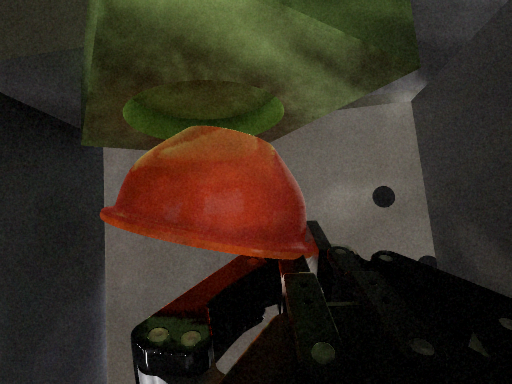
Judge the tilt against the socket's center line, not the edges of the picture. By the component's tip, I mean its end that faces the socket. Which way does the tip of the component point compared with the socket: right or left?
Right
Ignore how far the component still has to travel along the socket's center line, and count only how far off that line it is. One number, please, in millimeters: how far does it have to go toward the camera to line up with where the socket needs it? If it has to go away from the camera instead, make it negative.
+8.6 mm
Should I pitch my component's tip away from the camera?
Yes.
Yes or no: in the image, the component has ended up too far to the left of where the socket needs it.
No
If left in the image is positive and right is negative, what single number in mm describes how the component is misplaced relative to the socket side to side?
-11.7 mm
